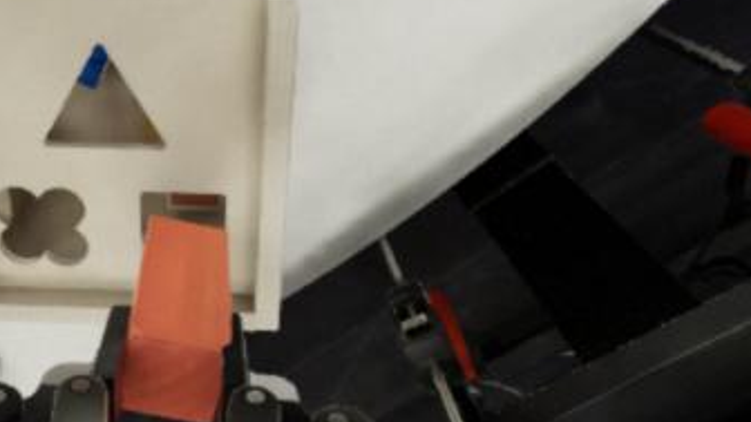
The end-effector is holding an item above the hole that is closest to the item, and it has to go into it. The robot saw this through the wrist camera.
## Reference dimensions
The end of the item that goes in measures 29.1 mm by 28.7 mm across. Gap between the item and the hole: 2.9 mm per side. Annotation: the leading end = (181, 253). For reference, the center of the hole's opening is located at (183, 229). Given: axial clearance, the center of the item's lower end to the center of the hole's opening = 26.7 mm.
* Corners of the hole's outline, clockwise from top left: (139, 192), (226, 194), (224, 265), (143, 262)
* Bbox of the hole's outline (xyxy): [139, 192, 226, 265]
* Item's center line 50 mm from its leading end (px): (174, 355)
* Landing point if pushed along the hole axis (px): (186, 214)
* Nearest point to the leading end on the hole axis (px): (178, 270)
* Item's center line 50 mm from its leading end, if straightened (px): (169, 355)
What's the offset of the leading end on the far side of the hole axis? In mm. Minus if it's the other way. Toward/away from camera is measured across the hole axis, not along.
-7.6
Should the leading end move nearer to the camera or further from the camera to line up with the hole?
Further
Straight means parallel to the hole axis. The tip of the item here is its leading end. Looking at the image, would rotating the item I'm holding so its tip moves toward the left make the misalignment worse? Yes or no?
Yes
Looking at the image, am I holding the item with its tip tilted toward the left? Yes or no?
Yes
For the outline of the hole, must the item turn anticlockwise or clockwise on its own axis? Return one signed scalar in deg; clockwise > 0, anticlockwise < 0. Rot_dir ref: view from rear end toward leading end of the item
-12
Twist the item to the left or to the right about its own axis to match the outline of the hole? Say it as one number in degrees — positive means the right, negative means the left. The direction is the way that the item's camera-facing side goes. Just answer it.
-12
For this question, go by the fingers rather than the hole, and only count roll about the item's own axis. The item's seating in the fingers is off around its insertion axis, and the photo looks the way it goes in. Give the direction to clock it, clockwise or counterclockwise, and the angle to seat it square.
counterclockwise, 10°
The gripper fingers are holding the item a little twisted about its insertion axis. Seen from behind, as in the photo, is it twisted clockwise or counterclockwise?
Clockwise
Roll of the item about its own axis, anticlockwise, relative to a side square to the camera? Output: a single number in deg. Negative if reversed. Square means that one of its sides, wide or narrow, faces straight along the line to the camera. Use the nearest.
-8
